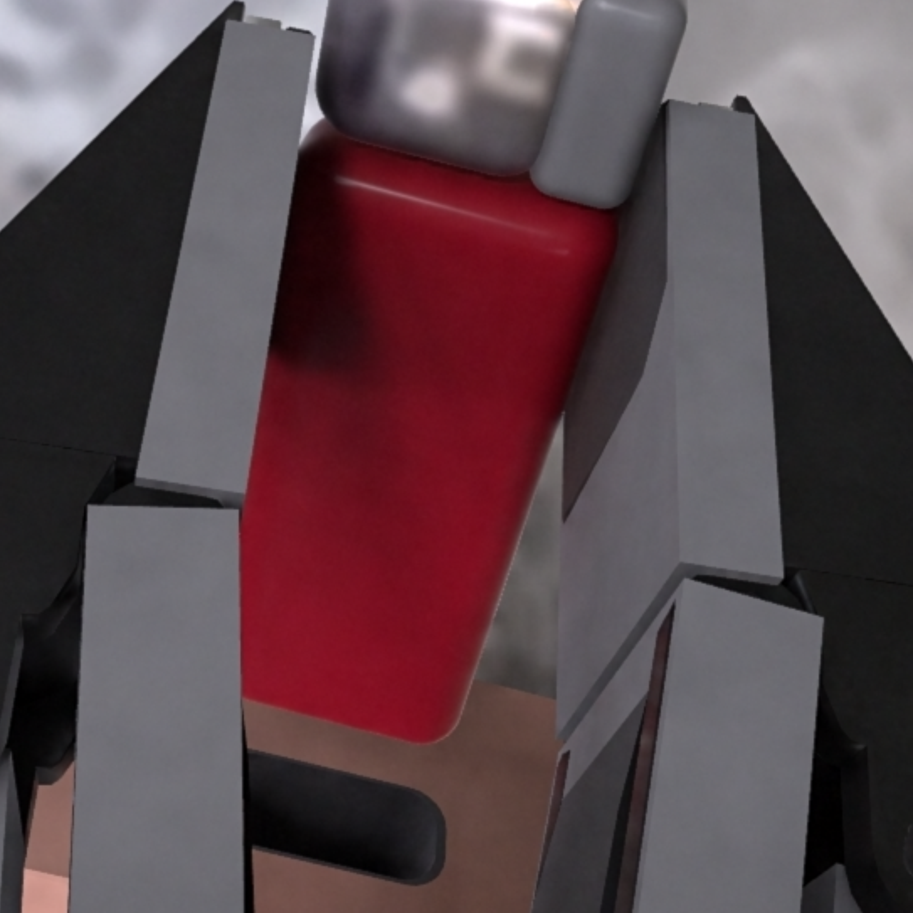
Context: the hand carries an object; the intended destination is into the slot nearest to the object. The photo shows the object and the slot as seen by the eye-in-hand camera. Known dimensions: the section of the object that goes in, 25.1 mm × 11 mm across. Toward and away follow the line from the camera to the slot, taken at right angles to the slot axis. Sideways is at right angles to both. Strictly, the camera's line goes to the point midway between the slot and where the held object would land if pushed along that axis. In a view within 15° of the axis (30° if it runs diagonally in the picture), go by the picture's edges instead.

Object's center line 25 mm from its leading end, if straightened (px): [413, 532]
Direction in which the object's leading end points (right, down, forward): [-0.17, 0.73, 0.66]
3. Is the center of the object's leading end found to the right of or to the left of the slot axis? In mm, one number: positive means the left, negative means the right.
+5.1
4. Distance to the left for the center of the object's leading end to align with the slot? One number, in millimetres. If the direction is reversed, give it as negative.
-5.1
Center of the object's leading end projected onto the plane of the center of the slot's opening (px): [275, 815]
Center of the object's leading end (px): [333, 696]
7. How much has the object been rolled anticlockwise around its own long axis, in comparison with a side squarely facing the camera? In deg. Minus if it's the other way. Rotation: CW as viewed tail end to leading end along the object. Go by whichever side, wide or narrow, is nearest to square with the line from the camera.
-0.5
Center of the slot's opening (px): [326, 815]
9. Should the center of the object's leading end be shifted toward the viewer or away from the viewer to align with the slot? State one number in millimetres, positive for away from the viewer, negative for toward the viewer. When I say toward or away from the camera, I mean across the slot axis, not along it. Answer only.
+3.1
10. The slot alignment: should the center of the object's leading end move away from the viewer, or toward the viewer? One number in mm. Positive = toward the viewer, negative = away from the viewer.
-3.1
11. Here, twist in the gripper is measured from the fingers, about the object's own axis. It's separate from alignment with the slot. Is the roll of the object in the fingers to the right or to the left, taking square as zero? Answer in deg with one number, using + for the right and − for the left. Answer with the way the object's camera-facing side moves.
-8.2
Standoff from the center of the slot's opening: 22.5 mm
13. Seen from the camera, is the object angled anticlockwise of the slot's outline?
No
